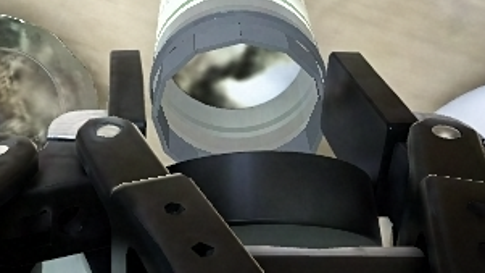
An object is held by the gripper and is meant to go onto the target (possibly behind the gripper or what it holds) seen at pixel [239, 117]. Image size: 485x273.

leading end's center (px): [249, 194]
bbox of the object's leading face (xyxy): [132, 149, 371, 227]
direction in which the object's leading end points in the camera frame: [0.01, -0.86, 0.51]
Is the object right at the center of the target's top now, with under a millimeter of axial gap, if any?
no
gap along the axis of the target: 29.6 mm
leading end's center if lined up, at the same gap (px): [248, 194]
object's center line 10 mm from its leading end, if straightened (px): [253, 226]
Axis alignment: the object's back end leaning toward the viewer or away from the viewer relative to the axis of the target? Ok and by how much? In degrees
away, 32°
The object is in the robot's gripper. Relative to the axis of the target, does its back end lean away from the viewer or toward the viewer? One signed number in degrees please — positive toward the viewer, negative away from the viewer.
-32
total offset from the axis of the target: 0.2 mm
